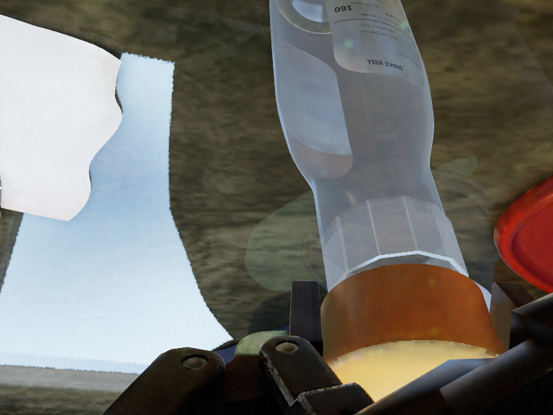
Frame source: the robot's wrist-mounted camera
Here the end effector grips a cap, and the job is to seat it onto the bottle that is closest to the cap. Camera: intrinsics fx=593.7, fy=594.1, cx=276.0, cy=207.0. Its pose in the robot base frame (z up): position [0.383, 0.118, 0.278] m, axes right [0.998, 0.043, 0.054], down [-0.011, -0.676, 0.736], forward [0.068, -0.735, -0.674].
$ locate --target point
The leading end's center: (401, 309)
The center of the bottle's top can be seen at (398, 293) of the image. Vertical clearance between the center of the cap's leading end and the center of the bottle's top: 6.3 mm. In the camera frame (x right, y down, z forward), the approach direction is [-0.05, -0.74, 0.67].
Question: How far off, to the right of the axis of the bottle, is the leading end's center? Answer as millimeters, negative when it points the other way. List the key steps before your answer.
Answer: Leading end at (401, 309), bottle at (398, 293)
Gap along the axis ≈ 6.3 mm
Pushed straight on, it lands at (396, 290)
Its miss has a component of 0.7 px to the left
Scale that way ≈ 3.51 px/mm
Offset = 0.7 / 3.51 = 0.2 mm
So: -0.2
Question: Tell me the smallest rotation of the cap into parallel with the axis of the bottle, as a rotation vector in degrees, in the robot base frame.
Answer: [-2, 5, 0]
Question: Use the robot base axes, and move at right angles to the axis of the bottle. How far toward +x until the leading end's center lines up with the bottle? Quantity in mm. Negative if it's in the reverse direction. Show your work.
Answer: Move to the right ≈ 0.2 mm, along [0.95, 0.31, 0.00]
Move away from the viewer ≈ 1.7 mm, along [0.31, -0.95, 0.00]
x: 0.2 × 0.95 + 1.7 × 0.31 = 0.7 mm
So: 0.7
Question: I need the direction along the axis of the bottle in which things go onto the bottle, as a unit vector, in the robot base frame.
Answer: [0.00, 0.00, -1.00]
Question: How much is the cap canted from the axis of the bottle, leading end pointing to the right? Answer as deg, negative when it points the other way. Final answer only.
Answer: 5
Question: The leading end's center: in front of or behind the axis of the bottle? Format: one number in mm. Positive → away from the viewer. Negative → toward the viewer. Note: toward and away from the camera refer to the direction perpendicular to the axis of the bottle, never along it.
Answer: -1.7
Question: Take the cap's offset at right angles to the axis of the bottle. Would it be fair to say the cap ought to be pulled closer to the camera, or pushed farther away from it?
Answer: pushed
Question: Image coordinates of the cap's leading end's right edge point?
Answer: (485, 299)
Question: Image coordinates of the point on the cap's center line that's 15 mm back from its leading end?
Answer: (407, 358)
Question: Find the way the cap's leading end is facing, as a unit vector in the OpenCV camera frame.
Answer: [0.03, -0.76, 0.66]
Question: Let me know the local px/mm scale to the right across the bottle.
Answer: 3.5
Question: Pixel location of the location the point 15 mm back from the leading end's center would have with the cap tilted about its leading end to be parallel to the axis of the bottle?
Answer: (412, 358)
